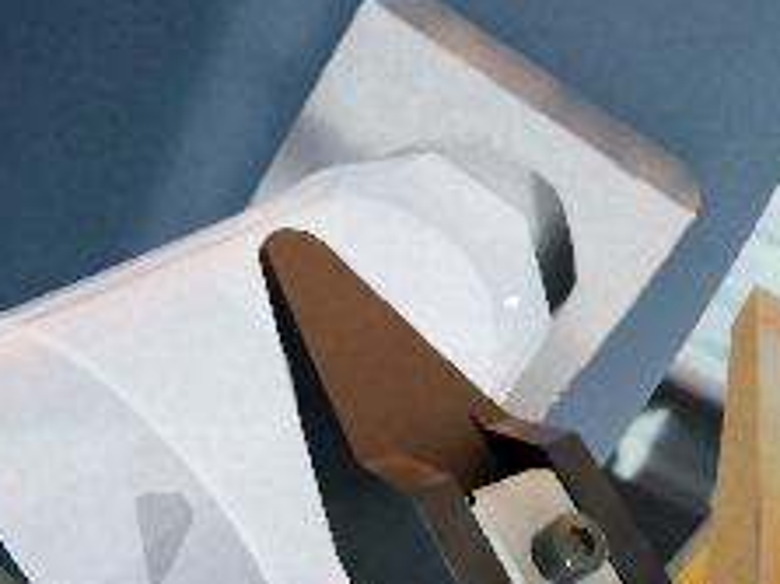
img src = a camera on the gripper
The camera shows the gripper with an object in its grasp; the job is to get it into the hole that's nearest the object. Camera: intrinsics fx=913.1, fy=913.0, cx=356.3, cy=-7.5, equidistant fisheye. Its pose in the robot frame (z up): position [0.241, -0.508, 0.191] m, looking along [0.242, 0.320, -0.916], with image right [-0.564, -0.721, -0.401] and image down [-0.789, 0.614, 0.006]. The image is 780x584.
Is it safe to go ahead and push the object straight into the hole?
Not yet. Tilt the object's tail end 9.3 degrees to the right and 10.0 degrees toward the top of the picture, pivoting on its leading end. Shift the object 5 mm to the left and 6 mm toward the bottom of the picture. Then slide it straight in.
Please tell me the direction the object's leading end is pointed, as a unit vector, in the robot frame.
[0.04, -0.23, -0.97]
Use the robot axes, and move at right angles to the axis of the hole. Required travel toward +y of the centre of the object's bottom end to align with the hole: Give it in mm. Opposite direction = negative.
8
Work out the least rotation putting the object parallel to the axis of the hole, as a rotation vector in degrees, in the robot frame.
[14, 2, 0]
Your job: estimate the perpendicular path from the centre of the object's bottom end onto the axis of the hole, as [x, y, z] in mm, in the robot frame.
[-1.7, 7.6, 0.0]
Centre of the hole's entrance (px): [456, 254]
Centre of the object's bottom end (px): [428, 272]
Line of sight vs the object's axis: 39.6 degrees
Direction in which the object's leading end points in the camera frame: [0.54, -0.18, 0.82]
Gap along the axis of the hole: 30 mm
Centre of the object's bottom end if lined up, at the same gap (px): [398, 305]
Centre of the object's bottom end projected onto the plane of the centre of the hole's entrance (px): [482, 226]
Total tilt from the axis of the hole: 13.7 degrees
